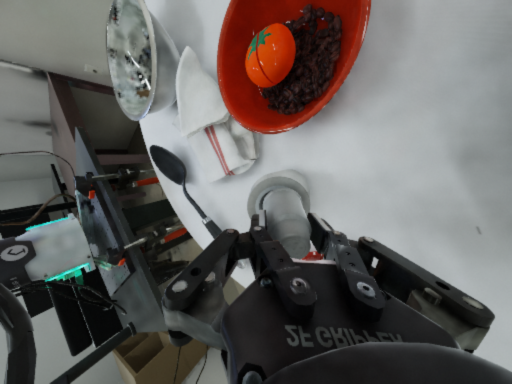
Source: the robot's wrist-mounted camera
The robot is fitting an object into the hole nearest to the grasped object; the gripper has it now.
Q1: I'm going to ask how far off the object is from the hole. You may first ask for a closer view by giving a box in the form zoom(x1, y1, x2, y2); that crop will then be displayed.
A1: zoom(250, 150, 360, 260)
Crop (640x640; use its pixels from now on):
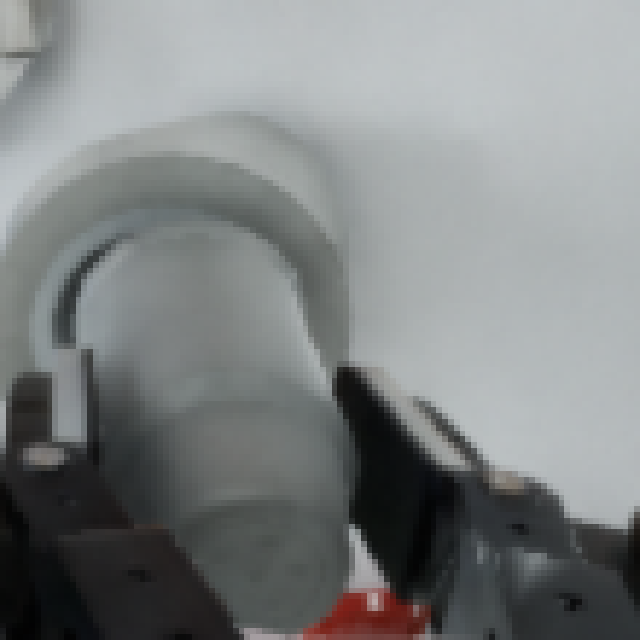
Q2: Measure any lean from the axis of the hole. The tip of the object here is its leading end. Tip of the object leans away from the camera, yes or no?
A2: No
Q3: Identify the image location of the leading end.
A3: [187, 319]
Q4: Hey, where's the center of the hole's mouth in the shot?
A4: [164, 334]
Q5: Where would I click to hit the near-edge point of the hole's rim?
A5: [141, 229]
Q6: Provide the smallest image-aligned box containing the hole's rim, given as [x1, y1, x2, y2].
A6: [51, 228, 277, 433]
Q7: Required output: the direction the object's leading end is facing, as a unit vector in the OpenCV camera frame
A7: [0.03, -0.41, 0.91]
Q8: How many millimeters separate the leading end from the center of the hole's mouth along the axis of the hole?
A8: Hard to tell at this size: about 0 to 6 mm. A closer look would settle it.
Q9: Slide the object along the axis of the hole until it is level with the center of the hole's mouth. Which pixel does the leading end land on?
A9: [186, 314]
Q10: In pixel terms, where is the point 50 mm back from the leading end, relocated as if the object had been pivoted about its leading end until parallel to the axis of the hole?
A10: [219, 446]
